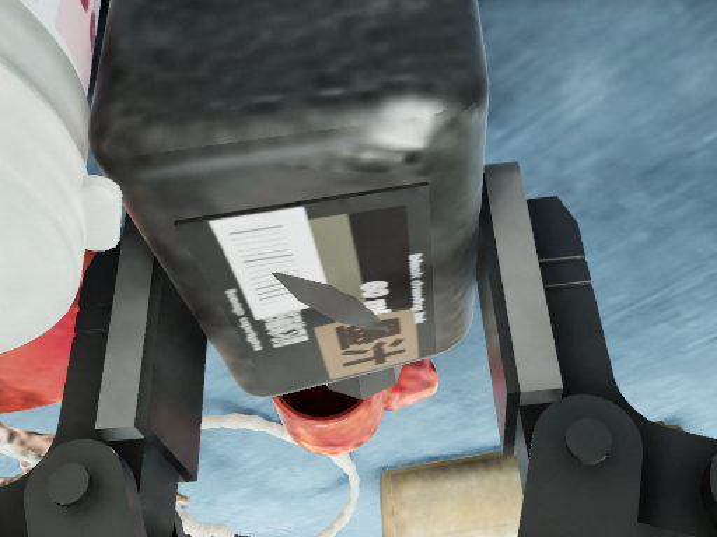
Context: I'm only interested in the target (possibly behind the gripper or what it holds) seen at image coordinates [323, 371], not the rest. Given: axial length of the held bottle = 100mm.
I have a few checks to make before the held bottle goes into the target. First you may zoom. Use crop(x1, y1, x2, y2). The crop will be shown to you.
crop(150, 130, 530, 510)
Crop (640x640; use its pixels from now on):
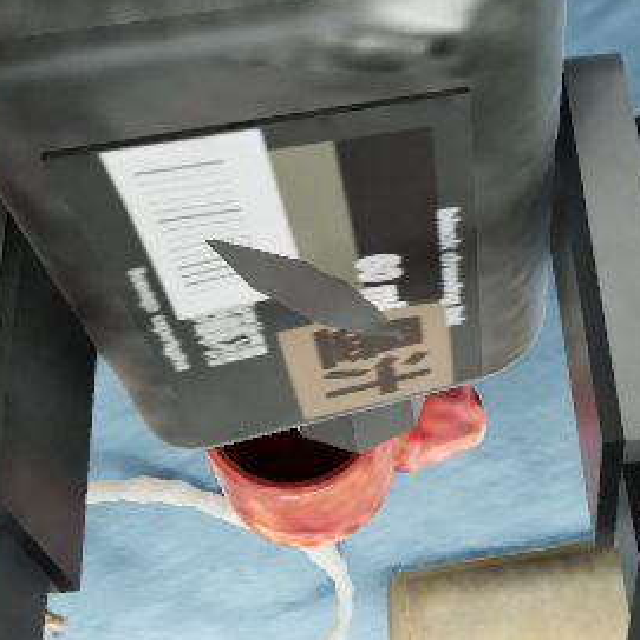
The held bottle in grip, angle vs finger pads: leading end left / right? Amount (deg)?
Left, 1°
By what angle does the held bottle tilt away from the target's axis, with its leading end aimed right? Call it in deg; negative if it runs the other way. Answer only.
2
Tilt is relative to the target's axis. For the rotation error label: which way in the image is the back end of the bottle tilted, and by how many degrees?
Left, 2°
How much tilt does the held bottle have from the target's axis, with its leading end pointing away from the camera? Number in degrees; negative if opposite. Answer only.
3
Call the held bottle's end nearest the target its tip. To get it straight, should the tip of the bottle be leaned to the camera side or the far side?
Lean it 3° to the camera side.
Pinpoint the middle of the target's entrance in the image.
[292, 405]
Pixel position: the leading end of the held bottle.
[356, 379]
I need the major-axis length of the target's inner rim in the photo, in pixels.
165 px
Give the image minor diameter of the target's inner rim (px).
149 px
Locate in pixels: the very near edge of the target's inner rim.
[308, 481]
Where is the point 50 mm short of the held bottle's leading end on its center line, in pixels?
[308, 192]
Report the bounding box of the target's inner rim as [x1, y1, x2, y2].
[212, 333, 373, 483]
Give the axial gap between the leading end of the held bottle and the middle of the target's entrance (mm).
5.0 mm
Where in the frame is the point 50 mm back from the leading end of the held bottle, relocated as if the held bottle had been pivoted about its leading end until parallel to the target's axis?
[318, 169]
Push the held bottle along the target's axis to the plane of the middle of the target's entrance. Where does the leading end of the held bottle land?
[358, 395]
